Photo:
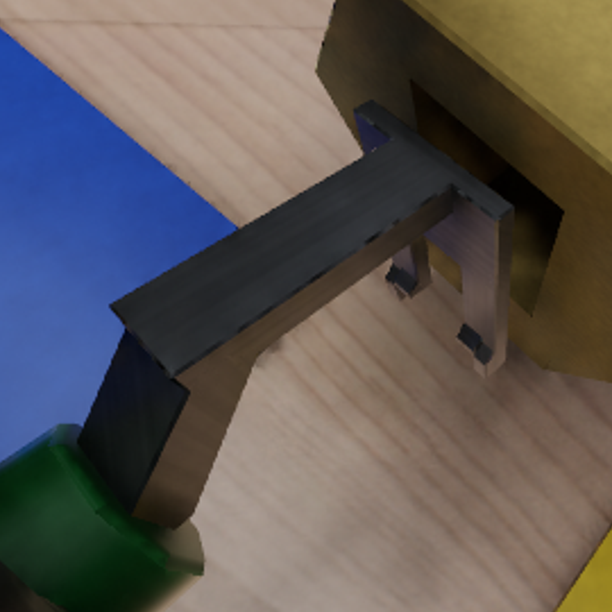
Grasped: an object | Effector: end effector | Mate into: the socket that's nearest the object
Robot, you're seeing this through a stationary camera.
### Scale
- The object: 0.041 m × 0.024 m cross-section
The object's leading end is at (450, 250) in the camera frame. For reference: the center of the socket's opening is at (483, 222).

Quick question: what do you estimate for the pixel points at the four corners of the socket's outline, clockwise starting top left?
(408, 76), (564, 210), (531, 317), (435, 229)
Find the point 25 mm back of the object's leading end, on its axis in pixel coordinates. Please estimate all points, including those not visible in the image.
(295, 370)
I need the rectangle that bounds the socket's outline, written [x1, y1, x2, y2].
[408, 76, 564, 317]
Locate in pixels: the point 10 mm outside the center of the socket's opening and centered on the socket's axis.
(433, 266)
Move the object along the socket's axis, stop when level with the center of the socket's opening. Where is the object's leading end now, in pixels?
(482, 222)
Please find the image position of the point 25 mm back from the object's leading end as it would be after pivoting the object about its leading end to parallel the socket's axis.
(304, 378)
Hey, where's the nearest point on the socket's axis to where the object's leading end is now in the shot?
(450, 250)
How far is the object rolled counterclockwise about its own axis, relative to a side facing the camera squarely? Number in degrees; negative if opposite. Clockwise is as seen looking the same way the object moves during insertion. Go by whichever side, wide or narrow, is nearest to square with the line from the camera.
29.1
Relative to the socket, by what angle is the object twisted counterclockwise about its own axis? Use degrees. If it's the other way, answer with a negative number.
9.0
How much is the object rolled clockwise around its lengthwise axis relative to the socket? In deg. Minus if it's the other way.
-9.0
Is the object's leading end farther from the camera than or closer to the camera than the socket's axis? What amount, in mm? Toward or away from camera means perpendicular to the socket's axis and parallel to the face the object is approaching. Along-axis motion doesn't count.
0.2 mm farther
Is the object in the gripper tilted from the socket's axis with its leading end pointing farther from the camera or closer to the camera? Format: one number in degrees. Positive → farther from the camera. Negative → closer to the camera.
7.1
